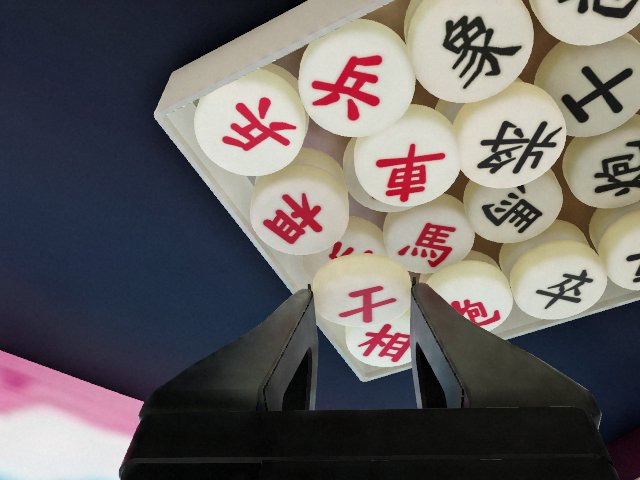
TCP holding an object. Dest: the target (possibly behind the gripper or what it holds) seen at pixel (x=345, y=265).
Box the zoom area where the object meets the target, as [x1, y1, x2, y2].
[240, 100, 490, 350]
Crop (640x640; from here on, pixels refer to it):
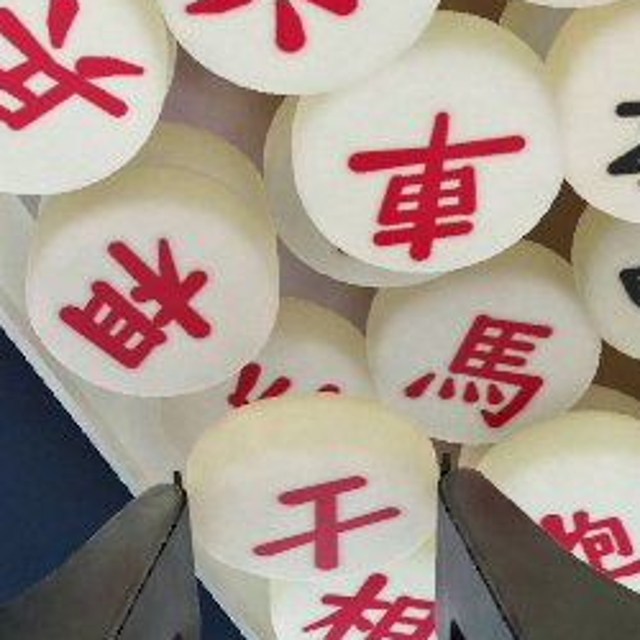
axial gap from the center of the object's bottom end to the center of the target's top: 14.8 mm

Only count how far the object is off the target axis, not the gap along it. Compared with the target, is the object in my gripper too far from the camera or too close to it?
It's too close to the camera.
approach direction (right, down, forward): [0.02, -0.65, 0.76]
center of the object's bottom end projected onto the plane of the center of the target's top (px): [305, 363]

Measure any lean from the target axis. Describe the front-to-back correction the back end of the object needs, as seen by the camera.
Leaning toward the camera

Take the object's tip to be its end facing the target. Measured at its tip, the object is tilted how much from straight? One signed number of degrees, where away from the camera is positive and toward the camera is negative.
-14°
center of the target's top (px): [271, 424]
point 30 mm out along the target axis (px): [275, 622]
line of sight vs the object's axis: 58 deg
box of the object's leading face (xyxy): [188, 384, 432, 515]

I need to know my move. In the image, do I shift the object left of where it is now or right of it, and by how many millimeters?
Left of it, 4.3 mm
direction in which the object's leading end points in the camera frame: [0.00, -0.81, 0.58]
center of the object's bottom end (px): [310, 453]
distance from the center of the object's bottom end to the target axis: 10.3 mm
